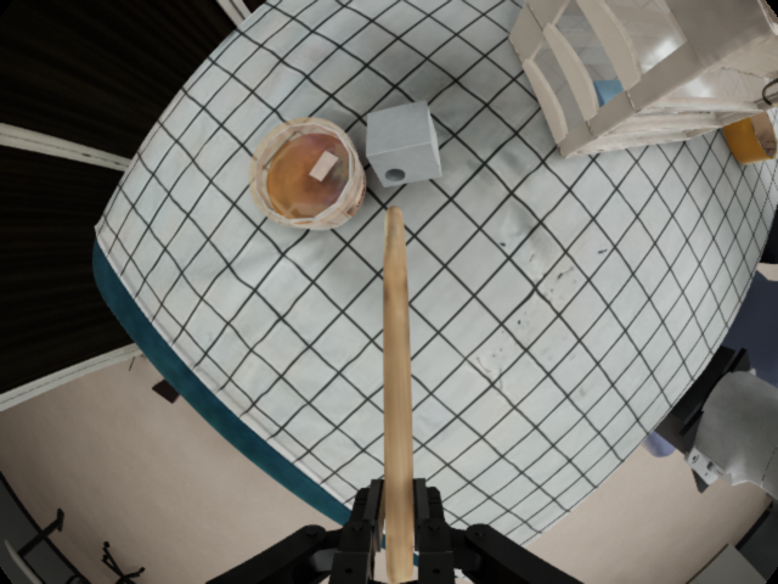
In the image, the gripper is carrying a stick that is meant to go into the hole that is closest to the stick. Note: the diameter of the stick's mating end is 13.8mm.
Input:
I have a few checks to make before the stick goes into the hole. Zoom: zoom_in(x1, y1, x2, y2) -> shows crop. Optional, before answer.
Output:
zoom_in(300, 130, 460, 290)
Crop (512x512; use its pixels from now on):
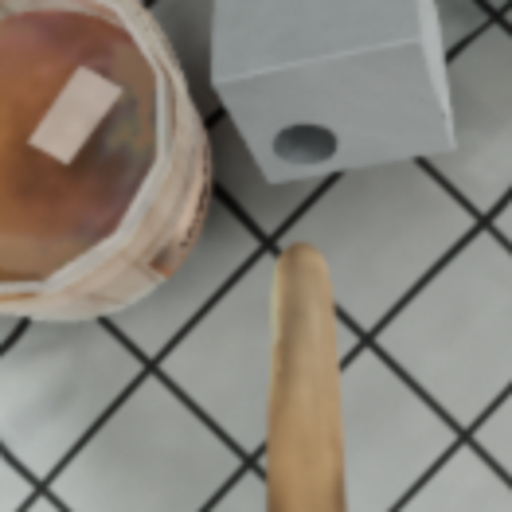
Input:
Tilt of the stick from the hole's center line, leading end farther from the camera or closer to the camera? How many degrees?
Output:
Farther, 2 degrees
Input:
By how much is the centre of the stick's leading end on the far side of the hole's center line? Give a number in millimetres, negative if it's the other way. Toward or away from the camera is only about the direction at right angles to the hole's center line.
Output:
-0.8
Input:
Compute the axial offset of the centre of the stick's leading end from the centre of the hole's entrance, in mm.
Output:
29.3 mm
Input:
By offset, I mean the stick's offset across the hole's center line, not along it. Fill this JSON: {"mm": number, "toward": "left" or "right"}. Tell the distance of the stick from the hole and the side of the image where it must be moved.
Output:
{"mm": 1.5, "toward": "right"}
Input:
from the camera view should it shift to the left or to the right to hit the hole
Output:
to the right
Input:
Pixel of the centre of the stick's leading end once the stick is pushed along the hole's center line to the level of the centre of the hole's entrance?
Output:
(298, 142)
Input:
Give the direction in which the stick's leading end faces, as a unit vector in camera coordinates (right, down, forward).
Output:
[-0.01, -0.94, 0.35]
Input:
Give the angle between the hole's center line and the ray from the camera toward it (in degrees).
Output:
51 degrees
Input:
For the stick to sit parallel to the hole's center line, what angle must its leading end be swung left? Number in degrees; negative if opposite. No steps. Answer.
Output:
0
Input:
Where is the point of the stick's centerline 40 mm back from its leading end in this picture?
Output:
(304, 421)
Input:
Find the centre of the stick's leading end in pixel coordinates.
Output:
(300, 250)
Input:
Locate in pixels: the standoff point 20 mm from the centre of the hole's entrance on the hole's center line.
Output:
(307, 216)
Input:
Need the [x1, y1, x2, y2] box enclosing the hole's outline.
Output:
[272, 124, 337, 164]
